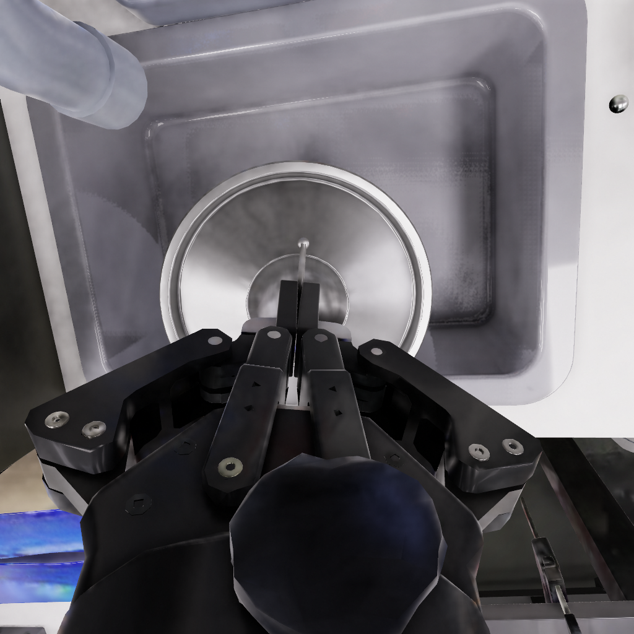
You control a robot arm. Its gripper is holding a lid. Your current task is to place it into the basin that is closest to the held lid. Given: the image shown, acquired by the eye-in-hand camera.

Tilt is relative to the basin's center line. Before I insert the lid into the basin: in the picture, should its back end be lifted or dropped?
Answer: Lifted
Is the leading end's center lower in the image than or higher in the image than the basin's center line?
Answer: lower
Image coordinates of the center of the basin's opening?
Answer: (290, 225)
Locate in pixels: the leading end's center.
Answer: (297, 299)
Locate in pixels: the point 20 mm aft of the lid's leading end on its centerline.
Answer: (297, 311)
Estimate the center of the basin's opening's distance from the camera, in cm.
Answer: 22.4 cm
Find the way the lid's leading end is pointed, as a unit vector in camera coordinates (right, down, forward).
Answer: [-0.04, -0.29, 0.96]
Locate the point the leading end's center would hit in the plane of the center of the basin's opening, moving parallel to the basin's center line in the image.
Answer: (305, 292)
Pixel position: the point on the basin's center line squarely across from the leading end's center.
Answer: (281, 227)
